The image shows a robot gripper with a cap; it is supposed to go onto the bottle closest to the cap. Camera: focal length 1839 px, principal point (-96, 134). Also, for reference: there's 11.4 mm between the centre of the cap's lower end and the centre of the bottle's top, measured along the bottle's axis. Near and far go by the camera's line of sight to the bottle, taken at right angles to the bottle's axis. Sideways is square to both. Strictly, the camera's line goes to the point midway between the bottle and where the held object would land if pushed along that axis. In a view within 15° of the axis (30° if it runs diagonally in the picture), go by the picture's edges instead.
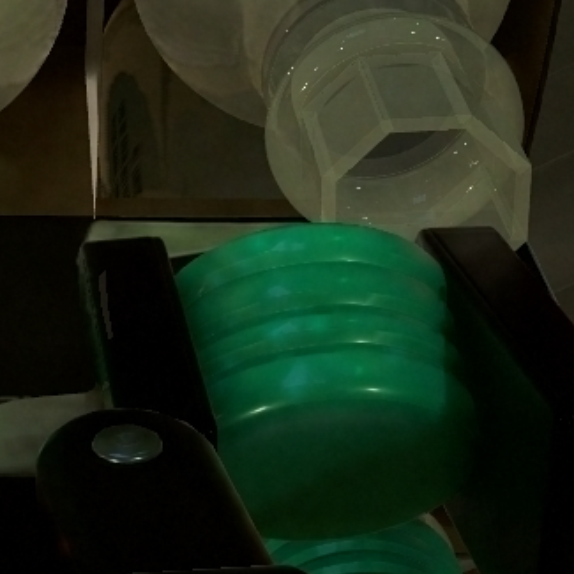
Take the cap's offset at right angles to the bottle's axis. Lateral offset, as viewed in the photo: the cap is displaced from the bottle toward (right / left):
Left
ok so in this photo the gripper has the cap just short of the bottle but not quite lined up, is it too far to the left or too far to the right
too far to the left
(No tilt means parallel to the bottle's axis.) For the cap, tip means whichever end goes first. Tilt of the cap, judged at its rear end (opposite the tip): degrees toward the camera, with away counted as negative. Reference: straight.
-25°
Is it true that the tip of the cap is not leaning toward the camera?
No
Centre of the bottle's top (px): (424, 209)
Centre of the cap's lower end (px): (298, 301)
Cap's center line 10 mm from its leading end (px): (314, 400)
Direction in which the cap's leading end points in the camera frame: [0.00, -0.78, 0.62]
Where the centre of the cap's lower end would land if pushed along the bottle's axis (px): (282, 237)
